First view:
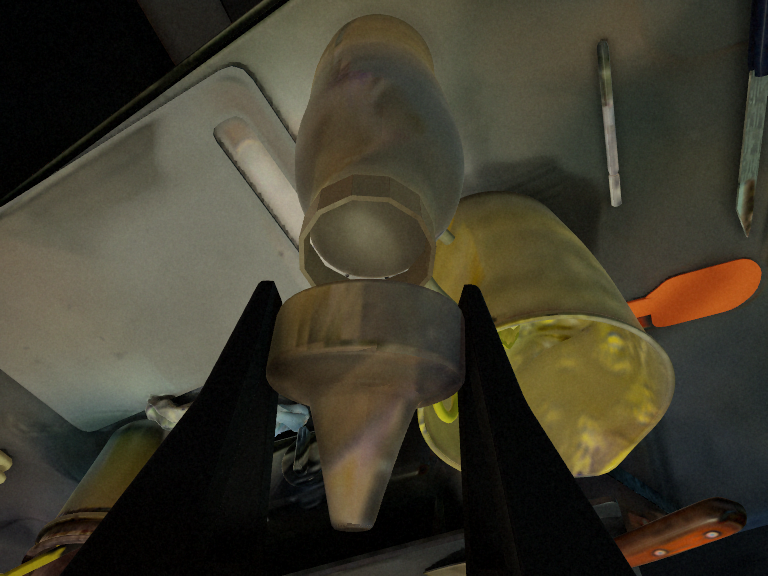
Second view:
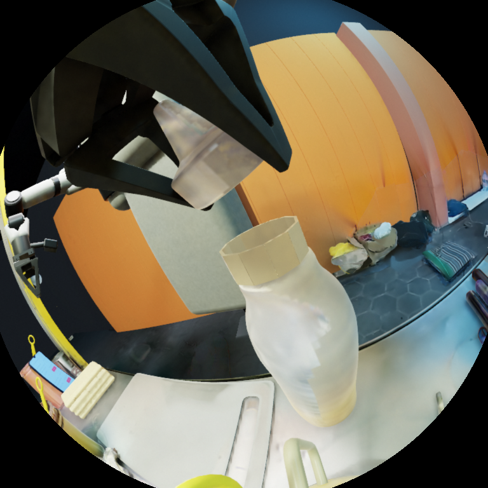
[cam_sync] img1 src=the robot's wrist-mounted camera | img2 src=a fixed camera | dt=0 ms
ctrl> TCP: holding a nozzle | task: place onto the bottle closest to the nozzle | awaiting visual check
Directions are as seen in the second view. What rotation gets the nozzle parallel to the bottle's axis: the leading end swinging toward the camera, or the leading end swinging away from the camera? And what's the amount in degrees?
toward, 18.0°
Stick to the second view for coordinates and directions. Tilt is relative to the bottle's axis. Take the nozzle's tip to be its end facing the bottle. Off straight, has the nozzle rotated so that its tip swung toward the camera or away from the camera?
Away from the camera
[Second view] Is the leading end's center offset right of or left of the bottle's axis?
right
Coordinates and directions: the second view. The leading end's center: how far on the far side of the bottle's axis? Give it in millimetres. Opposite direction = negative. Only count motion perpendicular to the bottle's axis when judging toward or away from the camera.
-0.9
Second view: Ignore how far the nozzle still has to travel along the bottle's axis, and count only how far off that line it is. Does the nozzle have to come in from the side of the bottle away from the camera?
No
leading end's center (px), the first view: (370, 320)
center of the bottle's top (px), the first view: (367, 257)
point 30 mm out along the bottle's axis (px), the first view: (363, 325)
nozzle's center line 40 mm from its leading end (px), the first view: (366, 497)
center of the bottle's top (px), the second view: (258, 233)
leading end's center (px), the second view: (233, 175)
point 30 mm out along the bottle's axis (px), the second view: (229, 172)
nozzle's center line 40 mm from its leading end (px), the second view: (171, 109)
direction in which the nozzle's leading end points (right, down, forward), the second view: [0.62, 0.62, 0.48]
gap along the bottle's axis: 28.2 mm
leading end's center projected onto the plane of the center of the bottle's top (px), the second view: (260, 232)
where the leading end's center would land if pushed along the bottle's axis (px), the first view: (372, 257)
